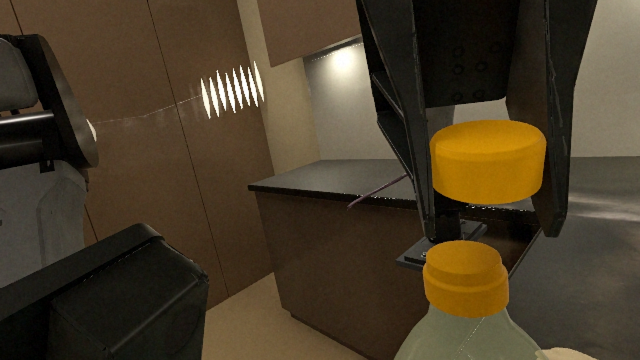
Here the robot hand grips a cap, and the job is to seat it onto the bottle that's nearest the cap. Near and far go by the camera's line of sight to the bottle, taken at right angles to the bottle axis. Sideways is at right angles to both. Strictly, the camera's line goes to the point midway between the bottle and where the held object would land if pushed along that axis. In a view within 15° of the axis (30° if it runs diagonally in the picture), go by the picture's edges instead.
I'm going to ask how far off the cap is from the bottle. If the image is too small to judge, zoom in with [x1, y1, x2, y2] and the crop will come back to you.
[350, 70, 640, 360]
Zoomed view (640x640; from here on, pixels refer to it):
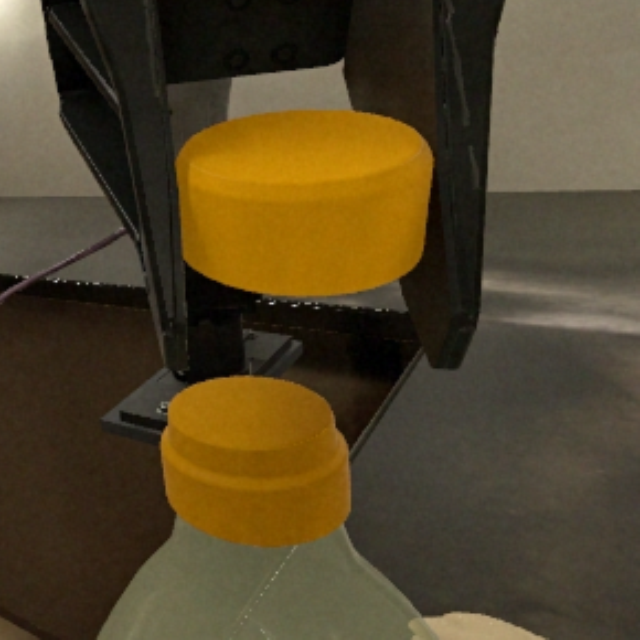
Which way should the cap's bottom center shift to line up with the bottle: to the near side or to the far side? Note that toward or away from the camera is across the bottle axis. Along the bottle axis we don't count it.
far side
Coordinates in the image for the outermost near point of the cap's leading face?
[299, 297]
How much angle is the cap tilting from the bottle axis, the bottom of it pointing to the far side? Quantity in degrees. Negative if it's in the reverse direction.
11
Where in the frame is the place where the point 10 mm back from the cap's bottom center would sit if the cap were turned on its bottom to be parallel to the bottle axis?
[288, 177]
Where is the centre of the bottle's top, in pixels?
[246, 408]
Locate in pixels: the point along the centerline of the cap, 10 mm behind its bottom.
[294, 180]
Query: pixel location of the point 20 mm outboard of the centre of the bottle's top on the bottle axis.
[236, 303]
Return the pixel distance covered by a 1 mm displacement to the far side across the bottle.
2.7
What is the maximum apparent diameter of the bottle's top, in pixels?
167
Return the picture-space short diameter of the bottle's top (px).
74
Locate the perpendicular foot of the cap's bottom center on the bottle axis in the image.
[230, 230]
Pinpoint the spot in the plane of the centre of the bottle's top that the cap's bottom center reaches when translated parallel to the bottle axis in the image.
[306, 437]
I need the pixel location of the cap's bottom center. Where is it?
[292, 241]
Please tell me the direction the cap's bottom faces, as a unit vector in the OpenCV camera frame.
[0.19, 0.89, 0.41]
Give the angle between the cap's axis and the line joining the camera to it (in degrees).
63
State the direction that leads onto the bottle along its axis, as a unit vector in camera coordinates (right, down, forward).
[0.18, 0.96, 0.22]
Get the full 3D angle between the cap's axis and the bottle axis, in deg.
12
